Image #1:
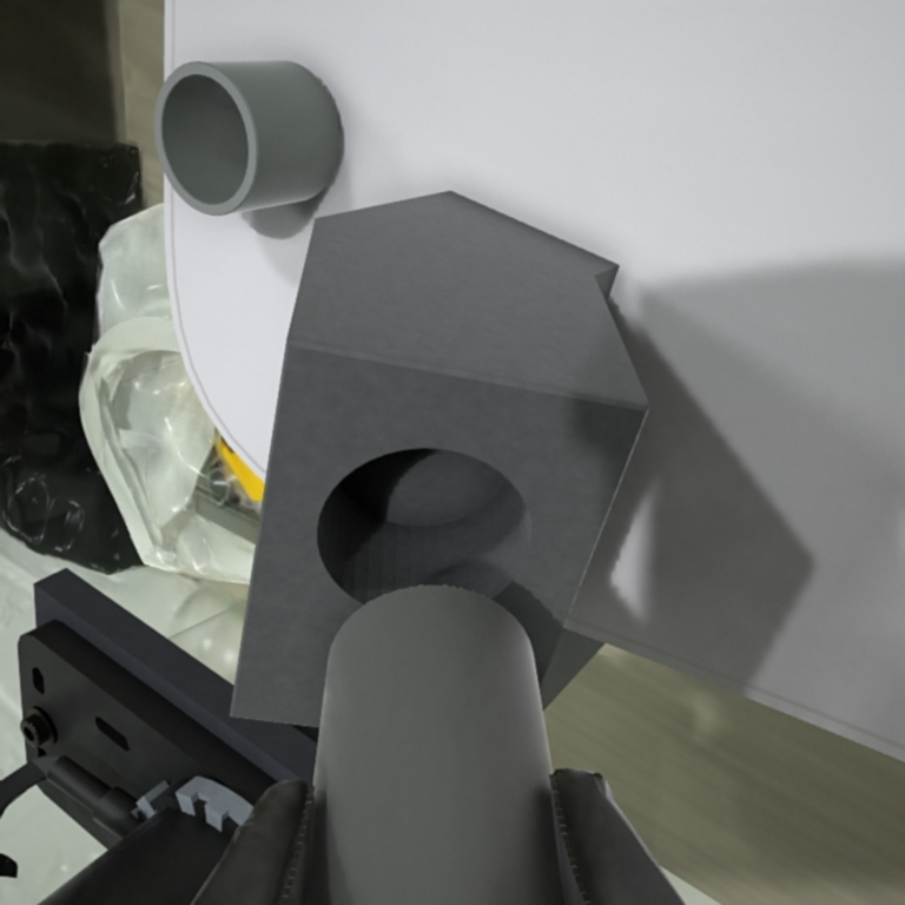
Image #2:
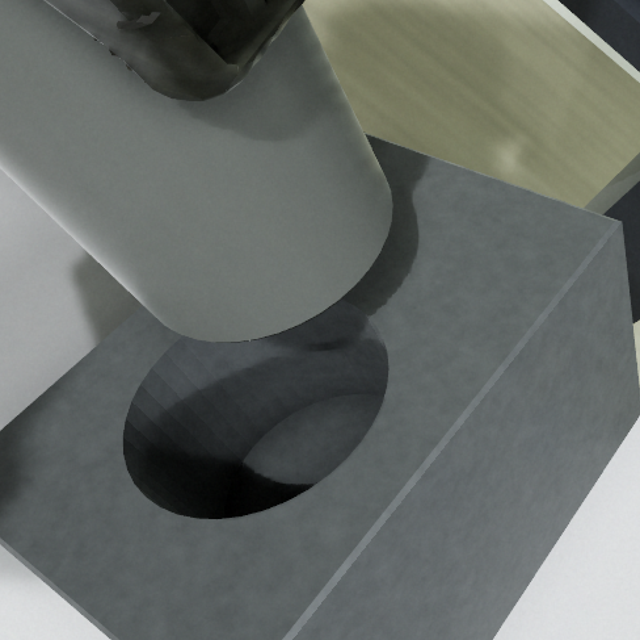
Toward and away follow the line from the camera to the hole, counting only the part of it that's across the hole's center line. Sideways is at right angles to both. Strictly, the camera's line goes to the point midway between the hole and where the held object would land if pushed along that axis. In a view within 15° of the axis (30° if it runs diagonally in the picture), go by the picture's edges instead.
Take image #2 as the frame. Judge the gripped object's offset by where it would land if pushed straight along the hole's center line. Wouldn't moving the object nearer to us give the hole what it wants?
Yes
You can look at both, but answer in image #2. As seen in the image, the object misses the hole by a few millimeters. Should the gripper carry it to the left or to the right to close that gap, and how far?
To the left, 10 mm
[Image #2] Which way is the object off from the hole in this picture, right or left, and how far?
Right, 10 mm
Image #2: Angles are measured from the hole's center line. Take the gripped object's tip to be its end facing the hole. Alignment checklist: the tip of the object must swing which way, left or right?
left
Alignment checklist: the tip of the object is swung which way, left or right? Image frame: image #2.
right
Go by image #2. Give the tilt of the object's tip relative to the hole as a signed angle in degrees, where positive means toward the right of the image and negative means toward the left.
+4°
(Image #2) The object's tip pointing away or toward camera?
away
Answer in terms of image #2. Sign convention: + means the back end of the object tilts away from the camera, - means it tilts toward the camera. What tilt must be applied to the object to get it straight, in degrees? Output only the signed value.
+3
